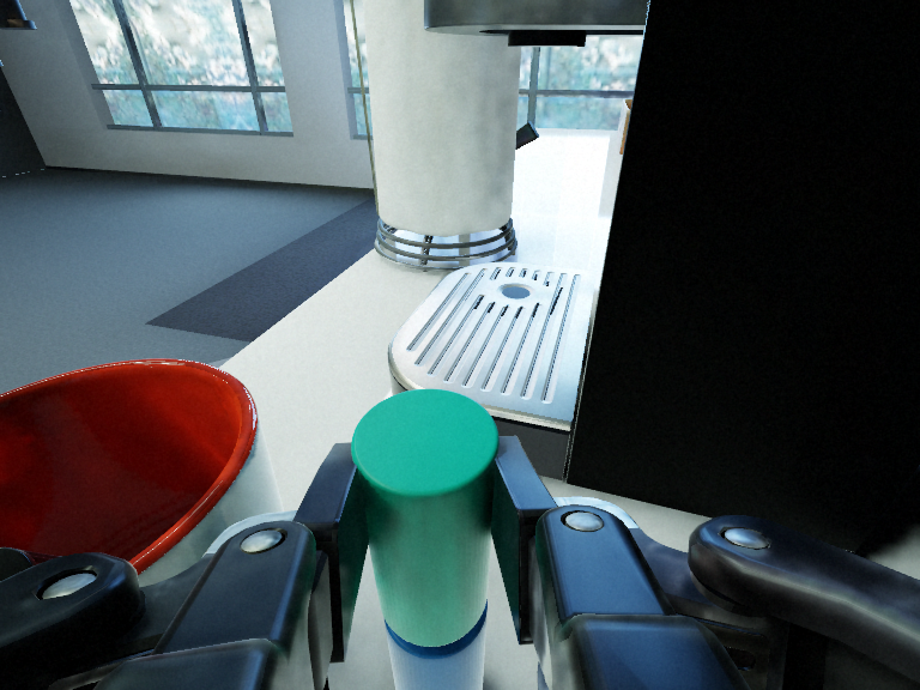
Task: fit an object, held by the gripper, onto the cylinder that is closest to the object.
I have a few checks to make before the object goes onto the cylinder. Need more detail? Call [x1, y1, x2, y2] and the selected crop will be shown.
[150, 290, 550, 690]
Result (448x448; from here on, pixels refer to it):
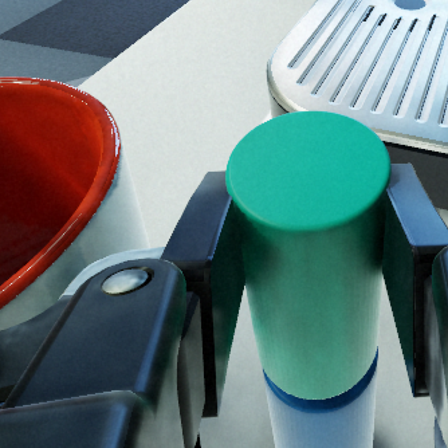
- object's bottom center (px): (317, 334)
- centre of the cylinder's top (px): (319, 346)
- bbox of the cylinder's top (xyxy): [261, 293, 378, 411]
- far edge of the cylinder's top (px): (316, 292)
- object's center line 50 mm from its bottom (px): (310, 195)
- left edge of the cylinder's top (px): (260, 353)
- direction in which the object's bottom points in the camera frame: [-0.01, 0.82, 0.57]
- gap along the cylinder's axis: 6.9 mm
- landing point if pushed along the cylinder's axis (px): (318, 349)
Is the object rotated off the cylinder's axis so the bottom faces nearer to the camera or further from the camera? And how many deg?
further, 2°
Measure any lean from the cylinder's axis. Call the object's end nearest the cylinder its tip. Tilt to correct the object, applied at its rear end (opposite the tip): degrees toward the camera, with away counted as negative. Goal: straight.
-2°
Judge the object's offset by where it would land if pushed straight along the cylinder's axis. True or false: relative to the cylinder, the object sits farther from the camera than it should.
False
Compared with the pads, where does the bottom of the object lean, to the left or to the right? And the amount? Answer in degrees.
right, 1°
